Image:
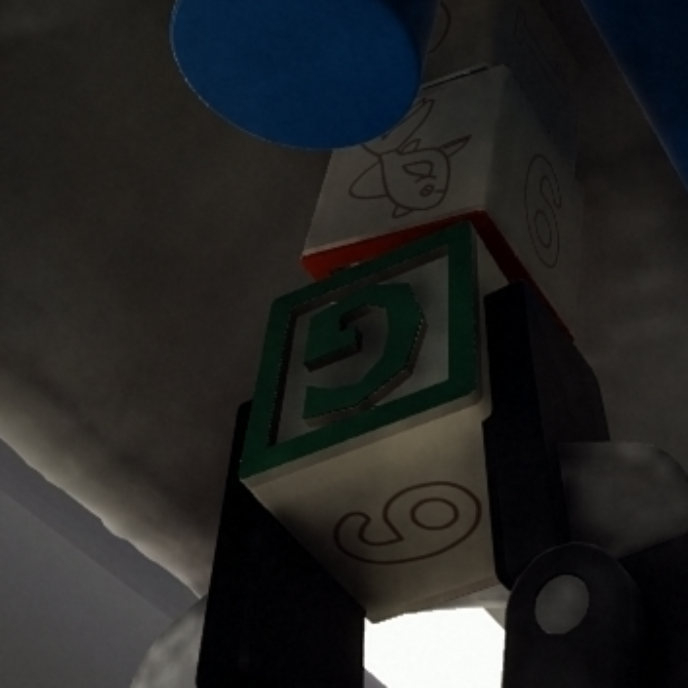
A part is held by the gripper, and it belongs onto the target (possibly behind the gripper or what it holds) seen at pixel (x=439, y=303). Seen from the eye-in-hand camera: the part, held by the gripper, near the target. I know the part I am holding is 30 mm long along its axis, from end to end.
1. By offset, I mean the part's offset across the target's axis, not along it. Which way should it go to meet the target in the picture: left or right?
Right
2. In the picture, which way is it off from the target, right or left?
left
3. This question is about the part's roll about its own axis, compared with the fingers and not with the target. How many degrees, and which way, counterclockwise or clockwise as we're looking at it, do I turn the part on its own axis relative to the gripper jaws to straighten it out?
2.7 degrees counterclockwise
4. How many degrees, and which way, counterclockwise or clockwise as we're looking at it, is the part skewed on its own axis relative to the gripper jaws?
2.7 degrees clockwise
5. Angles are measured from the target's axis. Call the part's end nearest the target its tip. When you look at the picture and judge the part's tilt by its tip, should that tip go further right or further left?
The tip should go further right.
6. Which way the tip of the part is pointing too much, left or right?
It points too much to the left.
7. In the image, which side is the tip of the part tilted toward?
Left
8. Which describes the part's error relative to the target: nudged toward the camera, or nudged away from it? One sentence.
It's nudged toward the camera.
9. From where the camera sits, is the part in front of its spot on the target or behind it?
in front
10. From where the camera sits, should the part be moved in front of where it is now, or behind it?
behind
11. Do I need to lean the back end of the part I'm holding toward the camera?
No.
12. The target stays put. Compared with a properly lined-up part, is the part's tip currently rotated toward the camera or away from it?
The tip is rotated 12.2° away from the camera.
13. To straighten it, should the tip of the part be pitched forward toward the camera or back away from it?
The tip should be pitched forward toward the camera.
